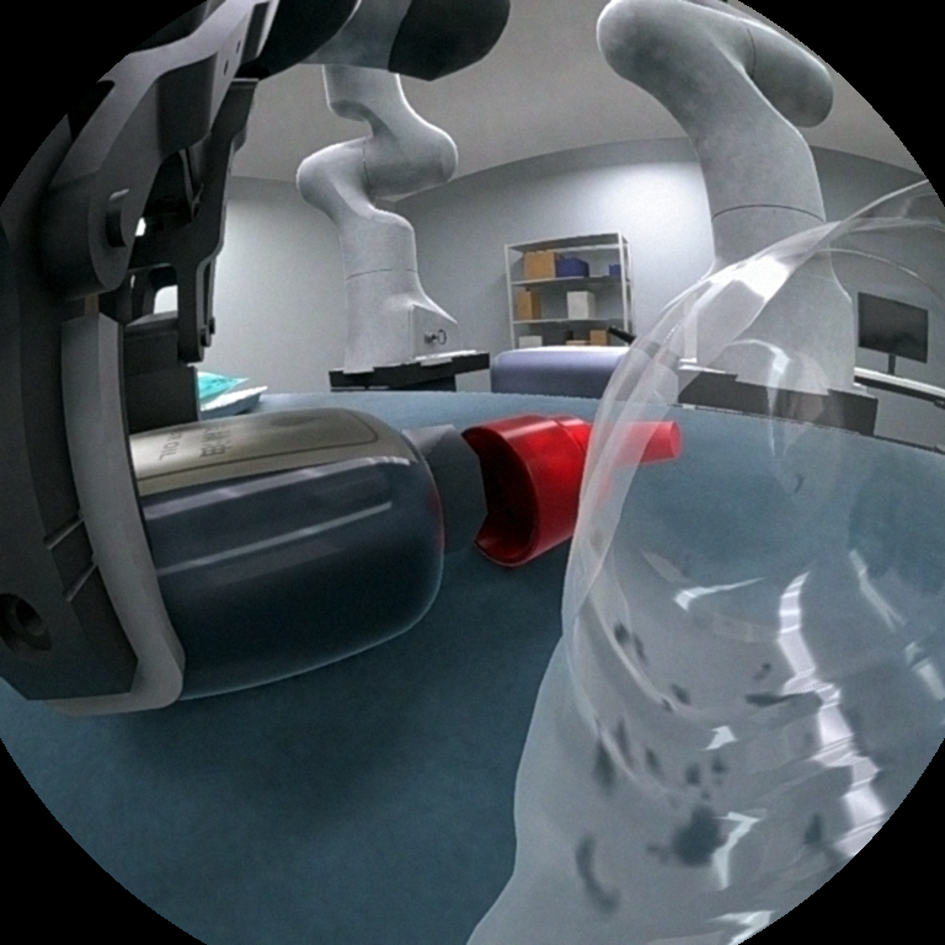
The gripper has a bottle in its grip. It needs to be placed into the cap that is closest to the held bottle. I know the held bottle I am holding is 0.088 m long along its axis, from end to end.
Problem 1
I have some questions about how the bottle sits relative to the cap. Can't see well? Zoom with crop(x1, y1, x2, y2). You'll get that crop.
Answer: crop(20, 160, 610, 750)
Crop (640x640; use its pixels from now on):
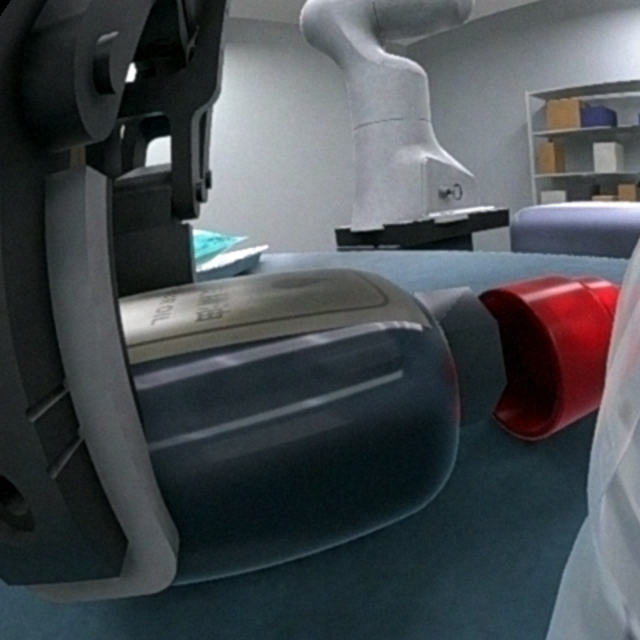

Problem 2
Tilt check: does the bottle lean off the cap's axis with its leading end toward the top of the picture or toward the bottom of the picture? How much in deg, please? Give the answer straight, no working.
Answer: down, 5°

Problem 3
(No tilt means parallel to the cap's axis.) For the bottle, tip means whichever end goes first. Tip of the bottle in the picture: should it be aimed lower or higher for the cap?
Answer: higher

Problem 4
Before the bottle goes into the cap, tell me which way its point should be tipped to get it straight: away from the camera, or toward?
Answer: Toward

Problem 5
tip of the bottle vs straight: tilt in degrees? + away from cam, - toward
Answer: +2°
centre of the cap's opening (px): (507, 366)
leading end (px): (465, 353)
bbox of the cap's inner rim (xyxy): [468, 298, 555, 431]
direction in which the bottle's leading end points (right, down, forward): [0.81, -0.16, 0.56]
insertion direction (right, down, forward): [0.80, -0.25, 0.55]
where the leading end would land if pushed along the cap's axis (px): (497, 343)
